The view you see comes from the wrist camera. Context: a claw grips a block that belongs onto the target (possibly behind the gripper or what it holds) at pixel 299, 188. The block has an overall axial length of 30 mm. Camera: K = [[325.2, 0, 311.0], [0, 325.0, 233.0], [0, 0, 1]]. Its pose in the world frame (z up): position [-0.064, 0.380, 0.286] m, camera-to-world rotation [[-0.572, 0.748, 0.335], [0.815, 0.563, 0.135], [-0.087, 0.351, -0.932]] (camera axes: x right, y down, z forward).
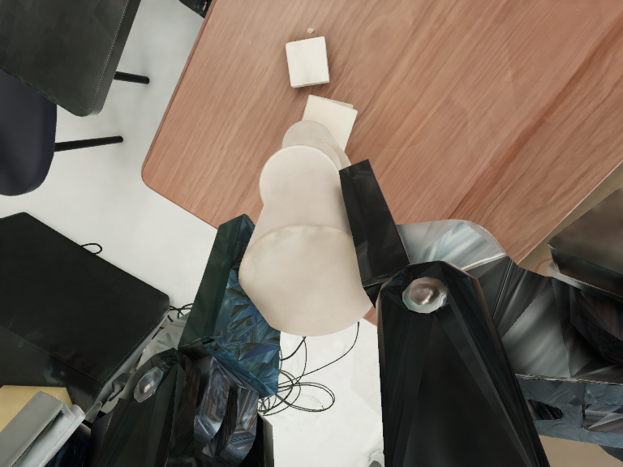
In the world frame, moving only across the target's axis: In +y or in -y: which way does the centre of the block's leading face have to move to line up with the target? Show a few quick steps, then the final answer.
Move right ≈ -6.7 mm, along [-0.57, 0.82, 0.00]
Move down in the image ≈ -4.0 mm, along [0.82, 0.57, 0.00]
y: -6.7 × 0.82 + -4.0 × 0.57 = -7.8 mm
Answer: -y
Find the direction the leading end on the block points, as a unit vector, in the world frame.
[-0.10, -0.13, -0.99]
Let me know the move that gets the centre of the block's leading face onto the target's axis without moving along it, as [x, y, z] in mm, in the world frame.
[0.6, -7.8, 0.0]
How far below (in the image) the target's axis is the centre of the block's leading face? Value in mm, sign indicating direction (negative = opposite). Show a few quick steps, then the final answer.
Leading end at (313, 219), target at (299, 188)
Gap along the axis ≈ 21.5 mm
Pushed straight on, it lands at (318, 200)
Its miss has a component of 11.5 px down in the image
Scale that way ≈ 2.86 px/mm
Offset = 11.5 / 2.86 = 4.0 mm
Answer: 4.0
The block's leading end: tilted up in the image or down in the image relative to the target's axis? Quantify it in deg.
9° up
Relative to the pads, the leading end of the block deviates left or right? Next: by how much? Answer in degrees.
0°
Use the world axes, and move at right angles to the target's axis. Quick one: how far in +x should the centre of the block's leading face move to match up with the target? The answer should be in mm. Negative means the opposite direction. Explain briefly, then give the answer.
Move right ≈ -6.7 mm, along [-0.57, 0.82, 0.00]
Move down in the image ≈ -4.0 mm, along [0.82, 0.57, 0.00]
x: -6.7 × -0.57 + -4.0 × 0.82 = 0.5 mm
Answer: 0.5
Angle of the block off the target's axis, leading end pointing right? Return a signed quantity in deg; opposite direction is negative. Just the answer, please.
-3
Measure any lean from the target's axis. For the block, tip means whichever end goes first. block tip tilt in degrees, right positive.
-3
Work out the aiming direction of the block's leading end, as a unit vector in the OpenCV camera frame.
[0.04, -0.49, 0.87]
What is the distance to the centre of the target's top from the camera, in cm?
11.2 cm
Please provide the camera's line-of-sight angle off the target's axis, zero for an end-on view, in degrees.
15
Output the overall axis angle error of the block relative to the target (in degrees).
9
